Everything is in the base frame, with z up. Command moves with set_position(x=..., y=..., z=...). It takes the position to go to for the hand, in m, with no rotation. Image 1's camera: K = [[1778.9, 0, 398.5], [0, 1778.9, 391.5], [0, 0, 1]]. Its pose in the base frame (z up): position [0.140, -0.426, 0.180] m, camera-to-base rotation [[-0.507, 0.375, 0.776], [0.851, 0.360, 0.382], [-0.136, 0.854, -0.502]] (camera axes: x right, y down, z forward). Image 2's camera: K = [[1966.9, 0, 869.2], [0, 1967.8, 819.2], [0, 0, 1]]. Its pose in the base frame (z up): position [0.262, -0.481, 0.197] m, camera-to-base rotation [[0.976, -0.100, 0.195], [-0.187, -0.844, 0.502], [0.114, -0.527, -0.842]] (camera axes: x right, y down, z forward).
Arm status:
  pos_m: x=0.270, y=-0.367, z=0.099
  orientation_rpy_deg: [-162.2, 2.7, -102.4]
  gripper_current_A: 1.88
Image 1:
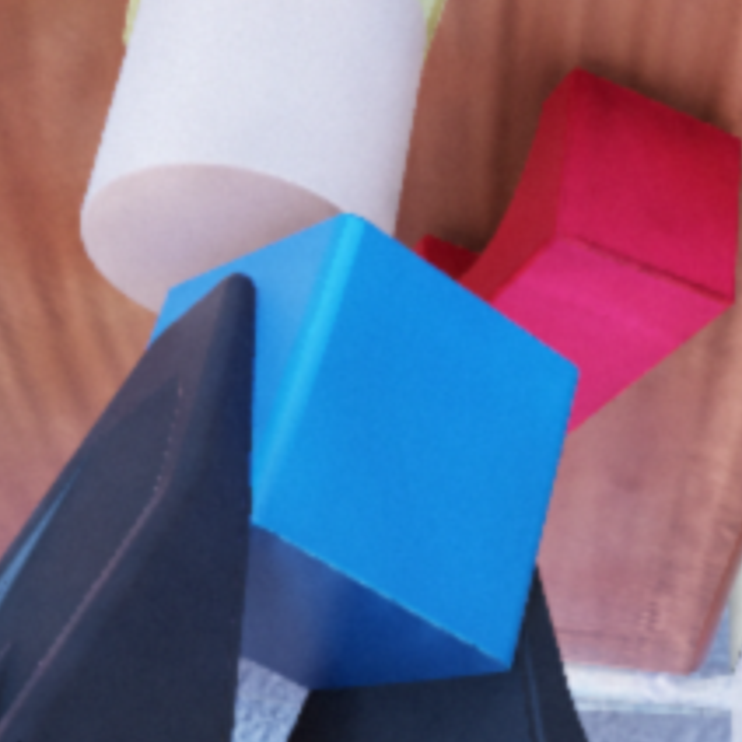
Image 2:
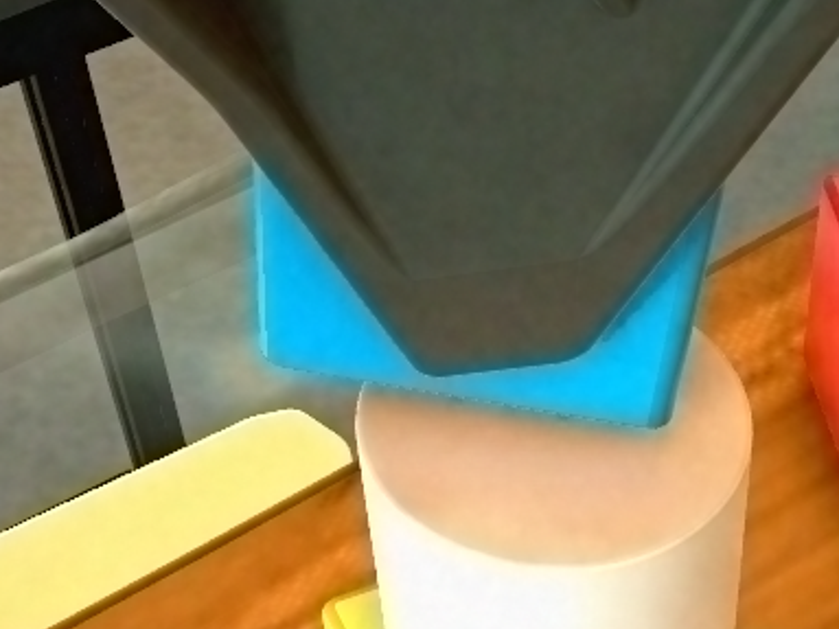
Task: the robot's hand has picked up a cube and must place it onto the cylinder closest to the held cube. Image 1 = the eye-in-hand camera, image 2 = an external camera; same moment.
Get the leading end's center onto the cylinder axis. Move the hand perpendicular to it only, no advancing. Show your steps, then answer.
Now at x=0.270, y=-0.367, z=0.099
Move by x=0.004, y=-0.013, z=0.000
x: 0.270 + 0.004 = 0.274
y: -0.367 - 0.013 = -0.380
z: 0.099 + 0.000 = 0.099
Final answer: set_position(x=0.274, y=-0.380, z=0.099)
